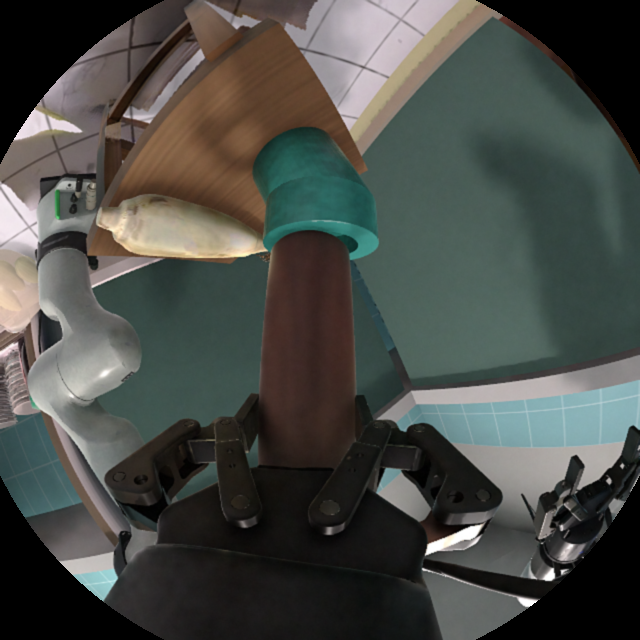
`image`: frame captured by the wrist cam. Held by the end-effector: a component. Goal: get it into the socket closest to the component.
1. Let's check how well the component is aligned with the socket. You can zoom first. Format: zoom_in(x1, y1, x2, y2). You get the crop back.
zoom_in(170, 160, 520, 510)
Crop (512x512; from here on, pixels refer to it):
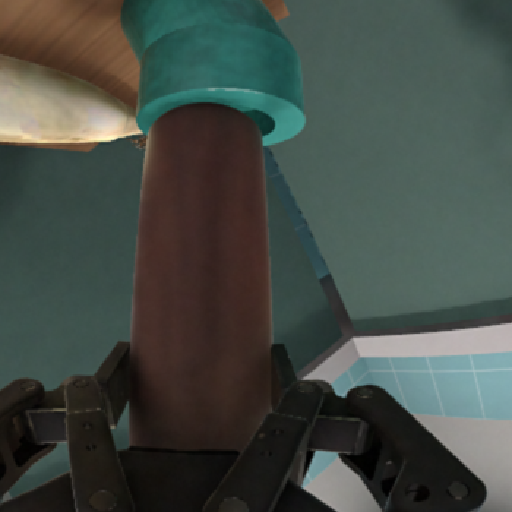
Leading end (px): [205, 137]
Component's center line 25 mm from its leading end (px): [204, 175]
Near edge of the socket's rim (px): [222, 104]
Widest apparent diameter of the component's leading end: 110 px
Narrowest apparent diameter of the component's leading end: 65 px
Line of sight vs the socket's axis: 69 degrees
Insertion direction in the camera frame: [0.01, -1.00, 0.06]
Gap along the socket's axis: 10.3 mm
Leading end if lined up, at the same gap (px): [220, 142]
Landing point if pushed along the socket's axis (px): [205, 120]
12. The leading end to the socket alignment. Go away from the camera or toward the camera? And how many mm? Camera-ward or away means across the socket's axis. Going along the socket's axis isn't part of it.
Hard to tell from this view: somewhere between 0.0 mm and 11.0 mm away. I'd look again from closer, or from another side.
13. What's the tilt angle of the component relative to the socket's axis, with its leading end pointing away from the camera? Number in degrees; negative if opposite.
17
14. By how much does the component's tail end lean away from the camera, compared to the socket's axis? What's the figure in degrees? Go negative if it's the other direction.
-17
